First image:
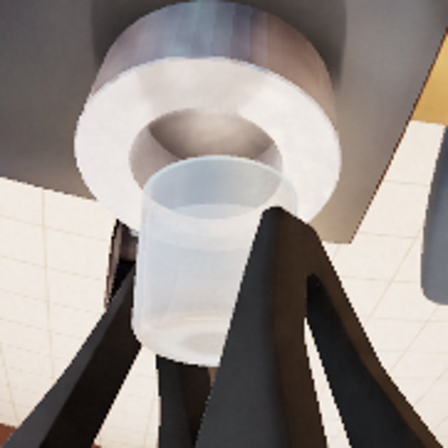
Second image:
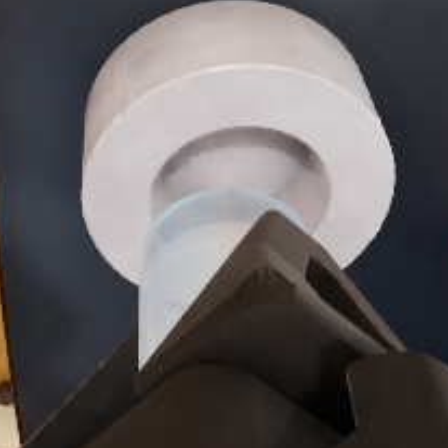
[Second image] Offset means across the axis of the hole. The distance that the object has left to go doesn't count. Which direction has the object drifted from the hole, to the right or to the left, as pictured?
It has drifted to the left.
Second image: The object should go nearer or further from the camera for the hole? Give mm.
Nearer, 3 mm.
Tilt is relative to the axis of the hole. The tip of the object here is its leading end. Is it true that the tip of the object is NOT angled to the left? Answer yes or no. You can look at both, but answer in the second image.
yes
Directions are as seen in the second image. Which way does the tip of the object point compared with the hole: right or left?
Right
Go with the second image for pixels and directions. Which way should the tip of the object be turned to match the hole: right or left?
Left
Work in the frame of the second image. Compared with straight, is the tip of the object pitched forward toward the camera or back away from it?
The tip is pitched back away from the camera.
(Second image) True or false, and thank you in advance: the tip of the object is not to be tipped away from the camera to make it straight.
True
